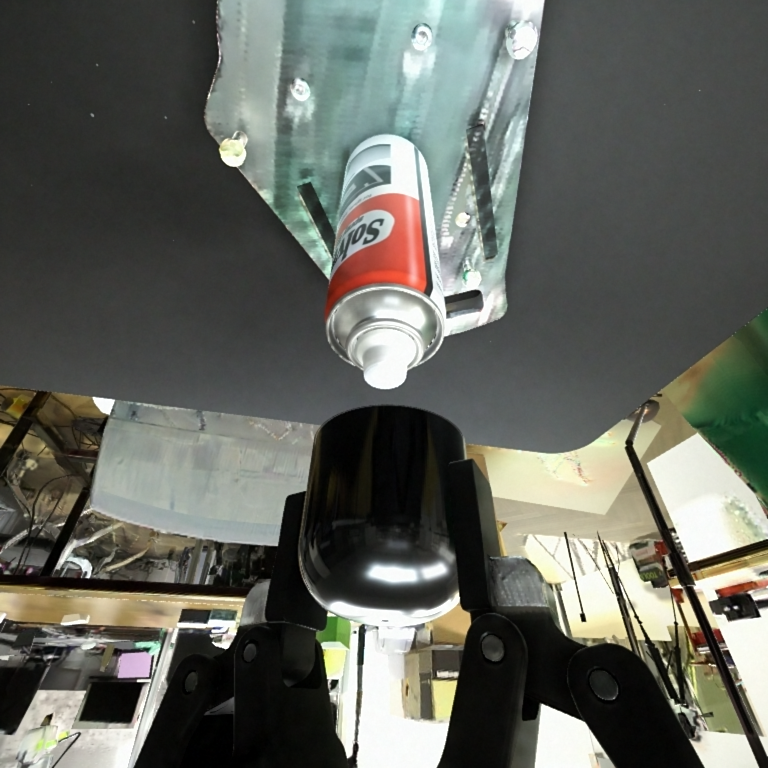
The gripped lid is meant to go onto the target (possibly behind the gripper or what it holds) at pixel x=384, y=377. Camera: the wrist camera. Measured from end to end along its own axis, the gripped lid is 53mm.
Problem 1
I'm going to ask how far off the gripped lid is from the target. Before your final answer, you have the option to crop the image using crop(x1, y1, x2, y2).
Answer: crop(230, 320, 590, 680)
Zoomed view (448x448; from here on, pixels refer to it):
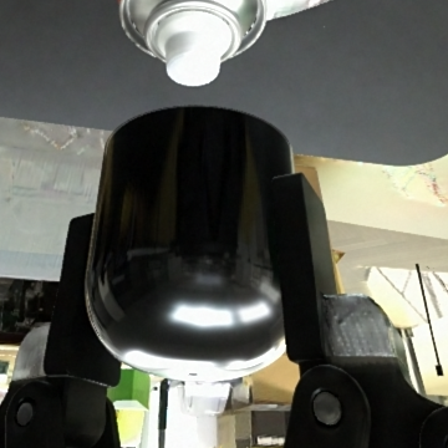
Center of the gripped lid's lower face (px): (198, 159)
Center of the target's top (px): (192, 71)
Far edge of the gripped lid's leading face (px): (197, 200)
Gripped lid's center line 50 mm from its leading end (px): (193, 360)
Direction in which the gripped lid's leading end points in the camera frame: [0.03, -0.77, 0.63]
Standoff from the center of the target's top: 28 mm
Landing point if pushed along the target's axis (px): (198, 80)
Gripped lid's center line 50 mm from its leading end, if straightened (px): (198, 361)
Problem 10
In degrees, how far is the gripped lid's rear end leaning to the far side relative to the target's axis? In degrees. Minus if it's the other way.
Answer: -1
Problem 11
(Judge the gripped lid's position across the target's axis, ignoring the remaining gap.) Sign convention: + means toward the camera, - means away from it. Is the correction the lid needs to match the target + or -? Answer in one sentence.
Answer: The correction is +.
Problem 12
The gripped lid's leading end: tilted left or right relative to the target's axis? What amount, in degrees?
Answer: Right, 1 degree
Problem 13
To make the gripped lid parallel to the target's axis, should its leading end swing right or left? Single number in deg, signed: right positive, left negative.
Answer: -1
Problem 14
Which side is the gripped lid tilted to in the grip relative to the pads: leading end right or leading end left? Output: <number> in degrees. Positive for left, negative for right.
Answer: 0
